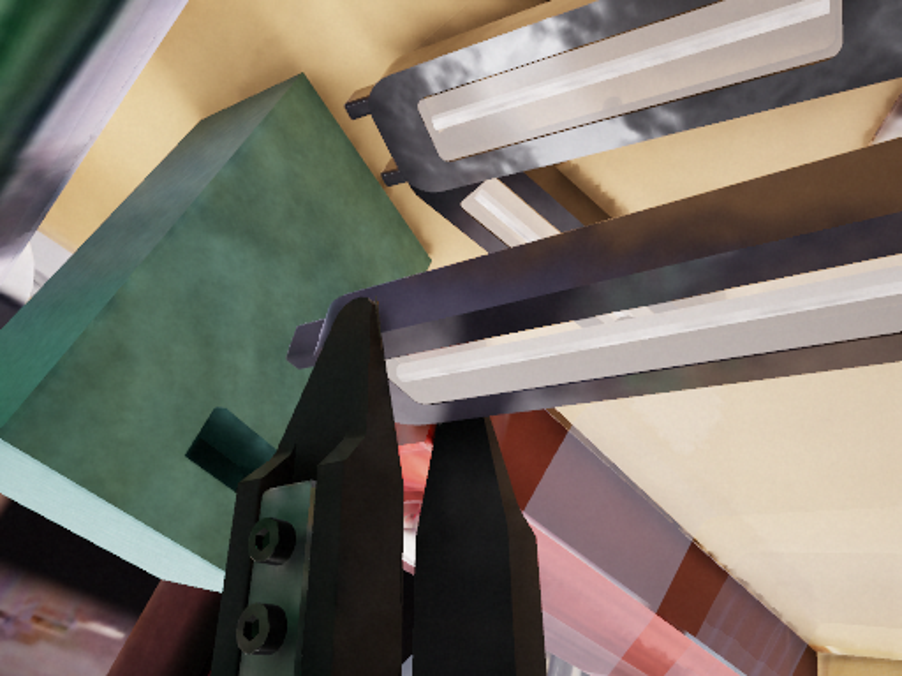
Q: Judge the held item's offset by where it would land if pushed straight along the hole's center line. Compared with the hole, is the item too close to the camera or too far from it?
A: Too close
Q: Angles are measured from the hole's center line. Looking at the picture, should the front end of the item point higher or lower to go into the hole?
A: higher
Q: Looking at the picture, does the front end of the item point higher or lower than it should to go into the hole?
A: lower
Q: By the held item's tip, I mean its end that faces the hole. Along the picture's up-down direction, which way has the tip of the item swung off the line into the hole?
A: Downward
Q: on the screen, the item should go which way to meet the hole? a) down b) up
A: a
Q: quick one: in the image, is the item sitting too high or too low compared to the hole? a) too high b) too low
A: a
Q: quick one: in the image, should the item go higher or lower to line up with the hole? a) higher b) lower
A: b
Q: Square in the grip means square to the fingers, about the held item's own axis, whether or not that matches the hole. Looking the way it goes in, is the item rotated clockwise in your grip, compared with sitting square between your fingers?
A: Yes
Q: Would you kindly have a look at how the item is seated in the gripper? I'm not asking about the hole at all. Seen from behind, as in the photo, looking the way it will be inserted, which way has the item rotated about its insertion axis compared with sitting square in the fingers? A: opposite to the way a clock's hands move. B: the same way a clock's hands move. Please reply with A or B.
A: B
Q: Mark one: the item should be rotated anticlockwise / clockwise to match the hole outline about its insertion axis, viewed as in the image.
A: clockwise
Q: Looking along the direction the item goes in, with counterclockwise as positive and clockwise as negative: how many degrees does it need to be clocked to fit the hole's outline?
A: -7°
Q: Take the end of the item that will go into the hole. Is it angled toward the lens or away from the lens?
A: Toward the lens
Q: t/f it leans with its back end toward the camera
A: false
